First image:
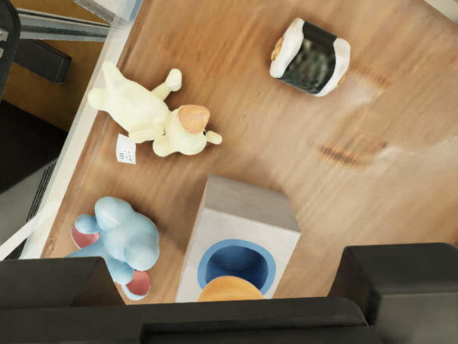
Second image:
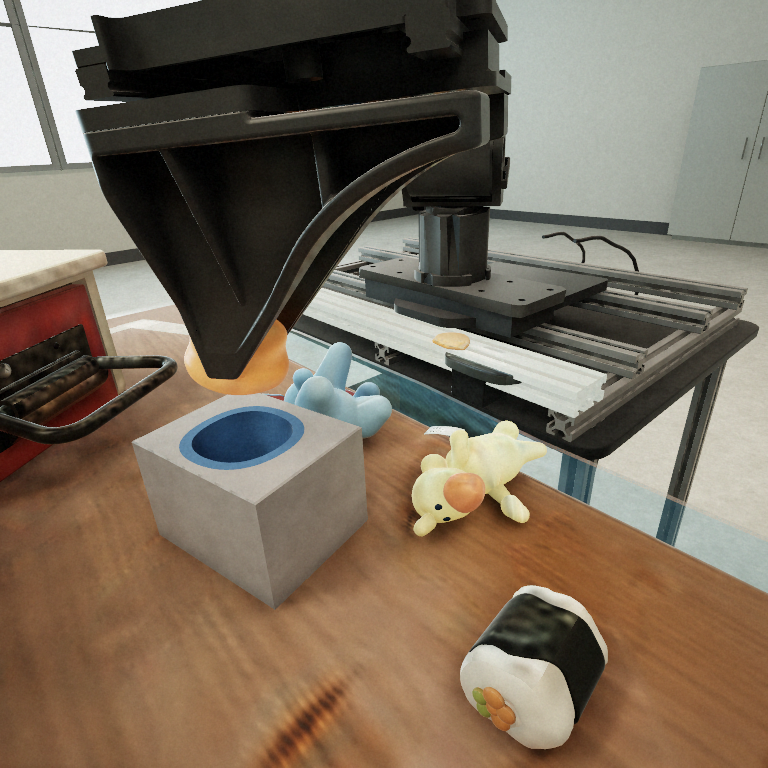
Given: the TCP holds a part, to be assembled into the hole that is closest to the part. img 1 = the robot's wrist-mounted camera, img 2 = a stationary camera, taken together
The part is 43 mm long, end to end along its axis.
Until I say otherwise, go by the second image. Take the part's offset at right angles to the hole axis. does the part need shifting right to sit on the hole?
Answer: no
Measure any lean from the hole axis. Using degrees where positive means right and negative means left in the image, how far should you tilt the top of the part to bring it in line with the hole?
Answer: -10.5°
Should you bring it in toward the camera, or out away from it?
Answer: In toward the camera
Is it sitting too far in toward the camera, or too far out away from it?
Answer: Too far out away from it
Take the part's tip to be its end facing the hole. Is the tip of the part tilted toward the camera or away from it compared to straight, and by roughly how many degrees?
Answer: Away from the camera, 8.3°
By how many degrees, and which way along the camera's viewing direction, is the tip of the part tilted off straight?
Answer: 8.3° away from the camera
